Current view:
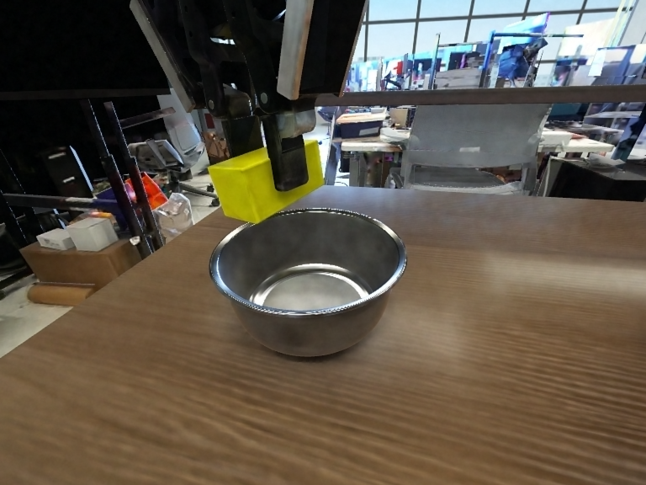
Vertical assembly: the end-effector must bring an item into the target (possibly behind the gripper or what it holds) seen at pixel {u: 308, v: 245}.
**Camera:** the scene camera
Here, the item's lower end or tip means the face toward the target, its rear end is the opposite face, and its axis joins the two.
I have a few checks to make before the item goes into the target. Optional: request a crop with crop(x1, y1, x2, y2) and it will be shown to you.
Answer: crop(60, 30, 420, 390)
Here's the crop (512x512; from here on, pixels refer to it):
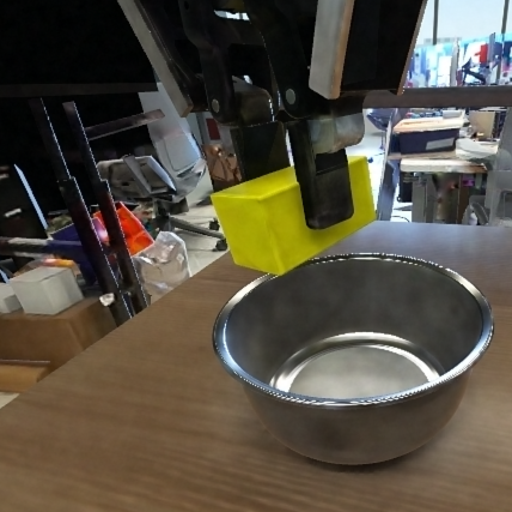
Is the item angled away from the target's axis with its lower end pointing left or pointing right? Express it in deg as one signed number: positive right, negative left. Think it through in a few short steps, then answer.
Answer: Lower end at (310, 241)
20 mm back along its center line: (299, 196)
If it were straight, that would be at (305, 195)
The difference has a component of 5.6 px left
At about 2.47 px/mm, that's 5.6 / 2.47 = 2.3 mm
Its rear end leans asin(2.3 / 20) = 7° that way, so its lower end points right
Answer: 7
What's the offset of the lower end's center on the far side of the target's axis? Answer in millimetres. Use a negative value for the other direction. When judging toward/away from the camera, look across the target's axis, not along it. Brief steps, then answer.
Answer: Lower end at (310, 241), target at (353, 306)
Gap along the axis ≈ 25.3 mm
Pushed straight in, it lands at (316, 292)
Its miss has a component of 16.7 px farther from the camera
Scale that way ≈ 1.08 px/mm
Offset = 16.7 / 1.08 = 15.5 mm
Answer: 15.5
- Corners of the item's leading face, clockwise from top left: (234, 264), (331, 216), (377, 221), (281, 276)
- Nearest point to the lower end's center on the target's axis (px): (350, 252)
